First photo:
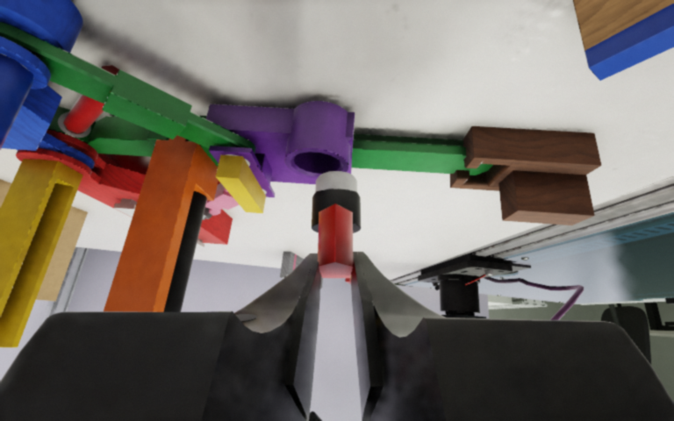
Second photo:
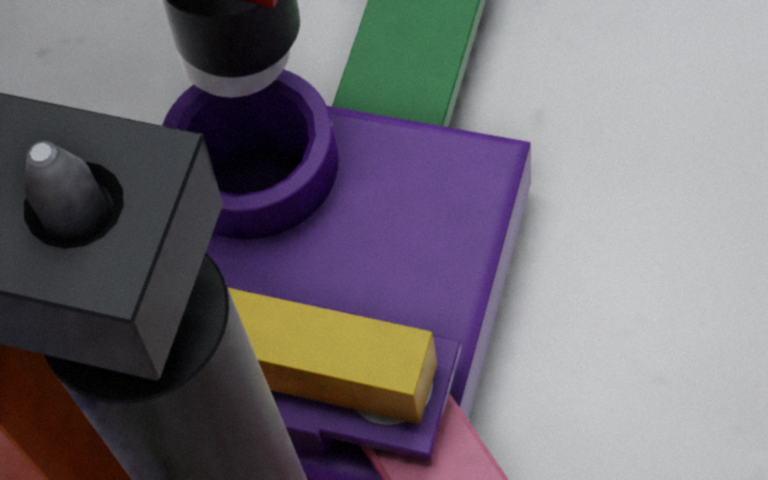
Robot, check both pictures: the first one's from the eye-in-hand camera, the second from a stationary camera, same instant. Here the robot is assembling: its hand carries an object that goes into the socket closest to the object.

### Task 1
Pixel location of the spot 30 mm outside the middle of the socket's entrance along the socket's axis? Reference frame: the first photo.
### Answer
(310, 219)

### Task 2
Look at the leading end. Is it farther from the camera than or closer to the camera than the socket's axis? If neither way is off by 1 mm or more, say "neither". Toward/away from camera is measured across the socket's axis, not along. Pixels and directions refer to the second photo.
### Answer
farther

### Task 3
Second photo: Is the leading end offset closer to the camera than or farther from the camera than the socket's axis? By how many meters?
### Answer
farther, 0.0113 m

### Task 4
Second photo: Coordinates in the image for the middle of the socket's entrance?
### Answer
(244, 135)

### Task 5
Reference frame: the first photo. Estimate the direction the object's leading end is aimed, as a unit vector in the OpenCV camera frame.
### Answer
[0.01, -0.95, 0.33]

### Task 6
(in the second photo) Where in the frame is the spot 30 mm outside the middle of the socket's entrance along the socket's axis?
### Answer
(214, 41)

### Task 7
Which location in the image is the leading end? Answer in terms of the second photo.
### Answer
(237, 59)

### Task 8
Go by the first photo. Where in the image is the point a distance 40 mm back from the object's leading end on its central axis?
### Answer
(335, 257)

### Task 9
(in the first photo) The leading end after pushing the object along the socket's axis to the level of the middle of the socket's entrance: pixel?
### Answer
(337, 163)

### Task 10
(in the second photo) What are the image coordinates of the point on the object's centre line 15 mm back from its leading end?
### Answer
(224, 6)

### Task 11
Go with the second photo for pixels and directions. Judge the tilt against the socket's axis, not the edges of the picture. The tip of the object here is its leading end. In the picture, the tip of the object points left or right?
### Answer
left

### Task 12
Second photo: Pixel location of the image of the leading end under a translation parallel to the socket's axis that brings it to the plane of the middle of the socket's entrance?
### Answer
(245, 85)

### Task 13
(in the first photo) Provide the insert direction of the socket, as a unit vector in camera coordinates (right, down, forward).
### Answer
[0.08, -0.94, 0.33]

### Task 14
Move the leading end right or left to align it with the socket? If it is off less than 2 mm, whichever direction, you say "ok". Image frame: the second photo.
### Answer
left

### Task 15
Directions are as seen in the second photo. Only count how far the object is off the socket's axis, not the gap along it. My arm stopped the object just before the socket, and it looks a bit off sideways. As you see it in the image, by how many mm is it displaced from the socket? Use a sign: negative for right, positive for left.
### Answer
-3.0 mm

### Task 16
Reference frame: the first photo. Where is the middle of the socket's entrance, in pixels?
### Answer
(316, 165)

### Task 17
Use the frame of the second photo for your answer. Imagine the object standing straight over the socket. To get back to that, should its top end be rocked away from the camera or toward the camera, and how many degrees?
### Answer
Toward the camera, 3 degrees.

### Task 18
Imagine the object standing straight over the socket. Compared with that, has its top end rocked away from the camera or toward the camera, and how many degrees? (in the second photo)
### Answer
Away from the camera, 3 degrees.

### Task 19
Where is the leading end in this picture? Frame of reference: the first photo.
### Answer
(336, 178)

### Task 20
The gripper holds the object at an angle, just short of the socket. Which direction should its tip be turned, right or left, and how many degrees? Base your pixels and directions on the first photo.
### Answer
Right, 4 degrees

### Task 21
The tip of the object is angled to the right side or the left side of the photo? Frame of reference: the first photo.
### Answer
It is angled to the left side.
